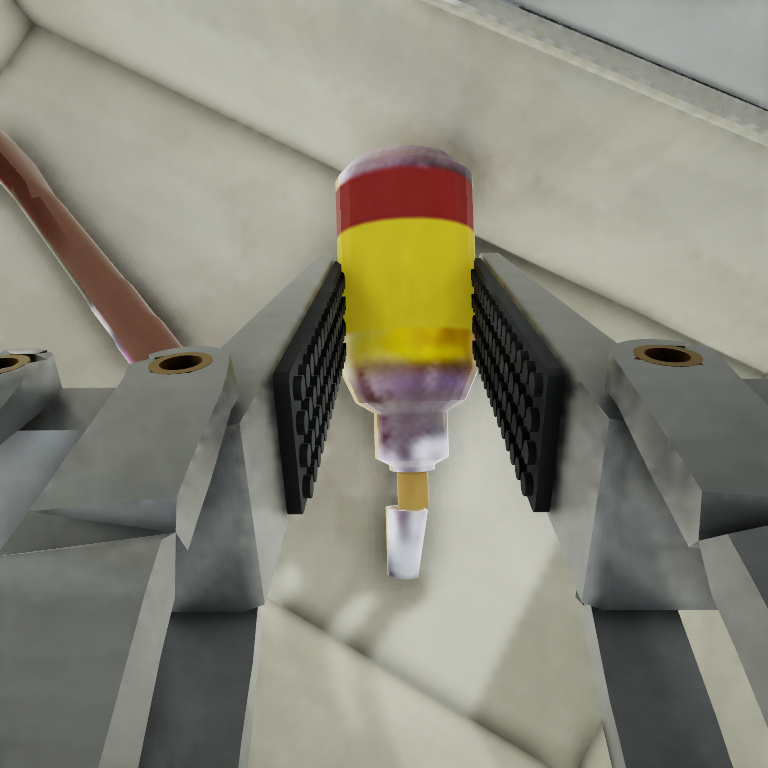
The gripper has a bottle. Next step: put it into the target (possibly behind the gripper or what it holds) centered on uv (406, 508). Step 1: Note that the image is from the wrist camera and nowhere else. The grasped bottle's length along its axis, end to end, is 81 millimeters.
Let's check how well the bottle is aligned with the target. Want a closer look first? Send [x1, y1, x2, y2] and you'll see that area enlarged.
[330, 380, 490, 540]
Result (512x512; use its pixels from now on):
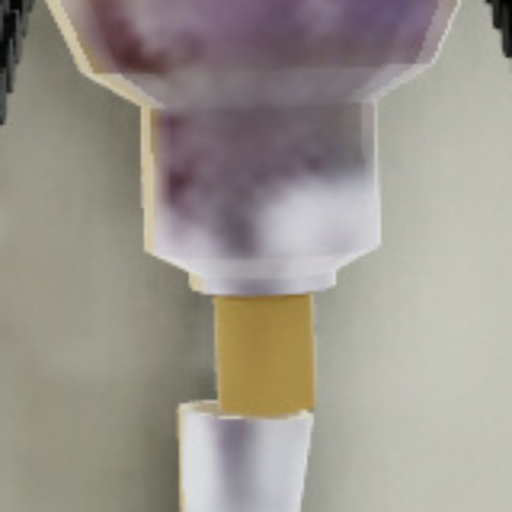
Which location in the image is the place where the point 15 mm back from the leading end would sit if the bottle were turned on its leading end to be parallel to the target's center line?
(278, 201)
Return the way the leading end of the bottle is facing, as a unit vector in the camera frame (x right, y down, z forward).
[0.03, 1.00, -0.02]
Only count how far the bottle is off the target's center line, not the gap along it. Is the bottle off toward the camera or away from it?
toward
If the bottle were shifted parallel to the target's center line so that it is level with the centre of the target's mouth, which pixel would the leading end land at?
(266, 427)
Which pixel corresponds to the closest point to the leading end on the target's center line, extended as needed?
(246, 390)
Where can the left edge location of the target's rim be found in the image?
(189, 407)
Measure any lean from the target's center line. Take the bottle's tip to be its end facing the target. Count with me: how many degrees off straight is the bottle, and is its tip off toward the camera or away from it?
4 degrees, away from the camera.
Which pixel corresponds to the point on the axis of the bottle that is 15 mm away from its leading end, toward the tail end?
(261, 202)
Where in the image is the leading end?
(267, 404)
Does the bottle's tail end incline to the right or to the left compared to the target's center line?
Left
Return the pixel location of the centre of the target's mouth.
(245, 411)
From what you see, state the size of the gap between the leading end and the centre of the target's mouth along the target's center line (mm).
2
